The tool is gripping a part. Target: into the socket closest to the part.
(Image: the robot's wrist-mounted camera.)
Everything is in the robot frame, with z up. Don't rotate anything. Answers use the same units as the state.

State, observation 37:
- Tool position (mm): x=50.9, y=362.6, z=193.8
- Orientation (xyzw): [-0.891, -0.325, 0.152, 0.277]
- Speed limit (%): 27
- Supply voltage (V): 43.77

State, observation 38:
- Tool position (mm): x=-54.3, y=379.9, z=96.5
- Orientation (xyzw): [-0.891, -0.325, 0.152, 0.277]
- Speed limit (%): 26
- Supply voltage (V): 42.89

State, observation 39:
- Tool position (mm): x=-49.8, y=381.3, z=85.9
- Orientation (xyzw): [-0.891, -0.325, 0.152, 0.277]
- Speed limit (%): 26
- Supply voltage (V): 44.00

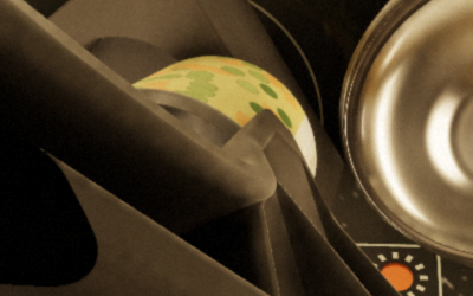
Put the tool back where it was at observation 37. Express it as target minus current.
x=100.7, y=-18.7, z=107.9
